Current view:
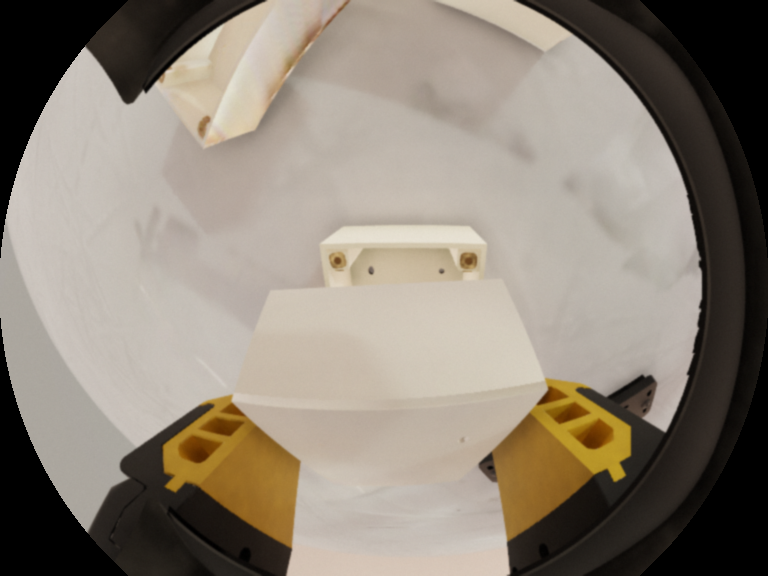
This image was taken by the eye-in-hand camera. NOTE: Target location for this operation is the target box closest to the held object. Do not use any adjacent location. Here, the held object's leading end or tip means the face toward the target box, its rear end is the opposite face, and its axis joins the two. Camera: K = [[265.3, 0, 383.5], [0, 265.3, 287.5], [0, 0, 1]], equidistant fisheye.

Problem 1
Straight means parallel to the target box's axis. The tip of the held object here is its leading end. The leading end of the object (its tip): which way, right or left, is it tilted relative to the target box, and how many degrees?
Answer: Left, 7.7°

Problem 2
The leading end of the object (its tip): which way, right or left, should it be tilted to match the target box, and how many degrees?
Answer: Right, 7.7°

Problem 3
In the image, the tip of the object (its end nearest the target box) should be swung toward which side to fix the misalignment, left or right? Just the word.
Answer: right

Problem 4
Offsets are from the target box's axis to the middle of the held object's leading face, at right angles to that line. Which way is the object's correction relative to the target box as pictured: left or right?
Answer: Right

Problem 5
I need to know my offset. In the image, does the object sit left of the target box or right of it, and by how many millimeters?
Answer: Left of it, 3.3 mm

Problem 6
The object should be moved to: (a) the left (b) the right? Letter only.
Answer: b

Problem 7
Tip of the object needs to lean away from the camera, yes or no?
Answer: Yes
